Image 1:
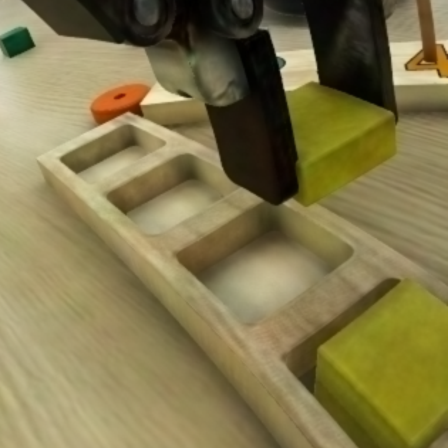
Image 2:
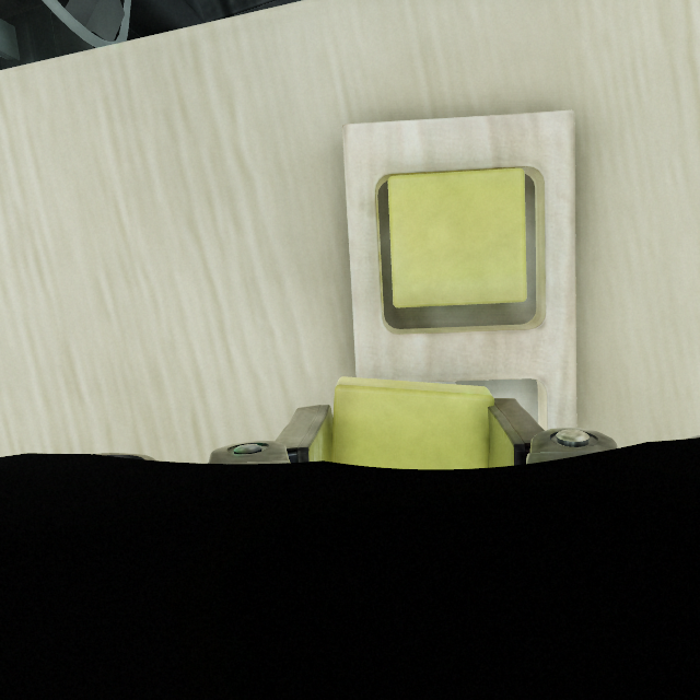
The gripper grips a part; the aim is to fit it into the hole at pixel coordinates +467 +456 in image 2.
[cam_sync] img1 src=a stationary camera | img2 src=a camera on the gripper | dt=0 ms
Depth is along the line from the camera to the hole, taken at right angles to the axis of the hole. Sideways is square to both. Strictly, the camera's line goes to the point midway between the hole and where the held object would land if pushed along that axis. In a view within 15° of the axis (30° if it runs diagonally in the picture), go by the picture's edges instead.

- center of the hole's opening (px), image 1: (263, 252)
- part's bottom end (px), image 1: (314, 156)
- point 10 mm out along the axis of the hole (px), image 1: (259, 222)
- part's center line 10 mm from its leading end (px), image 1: (308, 119)
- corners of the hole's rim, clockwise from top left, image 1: (171, 254), (271, 195), (359, 250), (248, 328)
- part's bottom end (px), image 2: (407, 453)
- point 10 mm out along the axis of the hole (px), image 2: (471, 468)
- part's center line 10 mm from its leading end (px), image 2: (408, 467)
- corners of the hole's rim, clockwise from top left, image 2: (385, 383), (547, 377), (549, 529), (391, 532)
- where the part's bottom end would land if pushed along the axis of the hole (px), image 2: (407, 424)
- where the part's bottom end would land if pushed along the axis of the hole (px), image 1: (320, 241)

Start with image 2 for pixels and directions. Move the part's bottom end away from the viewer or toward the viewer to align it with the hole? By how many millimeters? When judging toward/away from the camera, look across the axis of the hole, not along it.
away, 11 mm

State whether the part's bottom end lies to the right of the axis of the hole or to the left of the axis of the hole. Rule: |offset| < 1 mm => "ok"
left

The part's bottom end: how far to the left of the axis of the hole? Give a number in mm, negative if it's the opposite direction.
+13

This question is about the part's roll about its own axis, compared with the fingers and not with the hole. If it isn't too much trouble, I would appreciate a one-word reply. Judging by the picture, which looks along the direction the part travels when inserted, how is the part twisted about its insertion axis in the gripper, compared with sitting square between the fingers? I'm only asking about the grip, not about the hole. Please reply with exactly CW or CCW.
CW

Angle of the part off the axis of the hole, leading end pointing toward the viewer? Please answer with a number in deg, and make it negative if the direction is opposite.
0

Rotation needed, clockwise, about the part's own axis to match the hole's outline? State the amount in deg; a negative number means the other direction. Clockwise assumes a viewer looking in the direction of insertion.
-6

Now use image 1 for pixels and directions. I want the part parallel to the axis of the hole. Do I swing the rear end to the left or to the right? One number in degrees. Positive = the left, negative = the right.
-1
